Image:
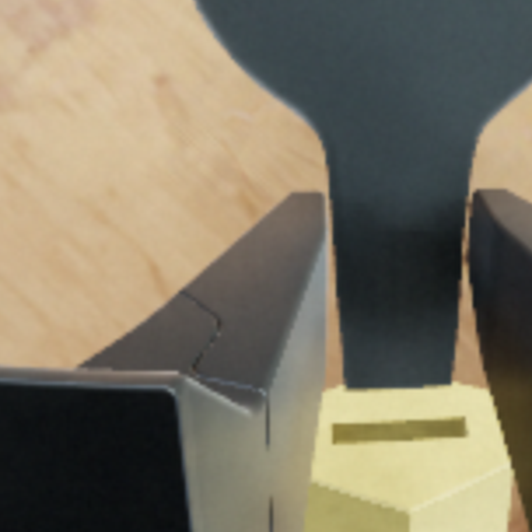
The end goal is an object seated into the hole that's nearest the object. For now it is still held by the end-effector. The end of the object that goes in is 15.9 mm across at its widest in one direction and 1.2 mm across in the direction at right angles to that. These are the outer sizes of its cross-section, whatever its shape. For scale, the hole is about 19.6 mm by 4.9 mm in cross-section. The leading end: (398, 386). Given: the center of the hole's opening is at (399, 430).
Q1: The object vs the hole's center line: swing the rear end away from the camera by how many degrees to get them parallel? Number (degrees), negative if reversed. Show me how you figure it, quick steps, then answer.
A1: Leading end at (398, 386)
50 mm back along its center line: (395, 18)
If it were straight, that would be at (394, 13)
The difference has a component of 5.0 px nearer to the camera
At about 1.83 px/mm, that's 5.0 / 1.83 = 2.7 mm
Its rear end leans asin(2.7 / 50) = 3° that way, so its leading end points further from the camera
Answer: 3
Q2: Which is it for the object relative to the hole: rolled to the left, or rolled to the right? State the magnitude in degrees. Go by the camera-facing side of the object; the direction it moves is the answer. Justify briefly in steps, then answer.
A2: Across its leading end, its midline runs from (344, 388) to (451, 384)
Matched to the hole, that would run from (344, 389) to (451, 383)
So it's rolled about 1° to the left
Answer: 1 degree left
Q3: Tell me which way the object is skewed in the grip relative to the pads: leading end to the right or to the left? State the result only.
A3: right
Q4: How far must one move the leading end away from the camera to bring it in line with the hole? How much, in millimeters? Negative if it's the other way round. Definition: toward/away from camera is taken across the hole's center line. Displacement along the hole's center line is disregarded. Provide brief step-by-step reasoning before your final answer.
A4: Leading end at (398, 386), hole at (399, 430)
Gap along the axis ≈ 11.0 mm
Pushed straight in, it lands at (397, 450)
Its miss has a component of 20.1 px nearer to the camera
Scale that way ≈ 4.28 px/mm
Offset = 20.1 / 4.28 = 4.7 mm
Answer: 4.7
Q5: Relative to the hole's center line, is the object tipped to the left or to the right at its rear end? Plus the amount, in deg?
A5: 0 degrees
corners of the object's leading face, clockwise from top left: (344, 386), (451, 381), (452, 386), (344, 391)
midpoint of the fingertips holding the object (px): (386, 231)
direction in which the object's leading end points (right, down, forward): [0.05, 0.94, 0.35]
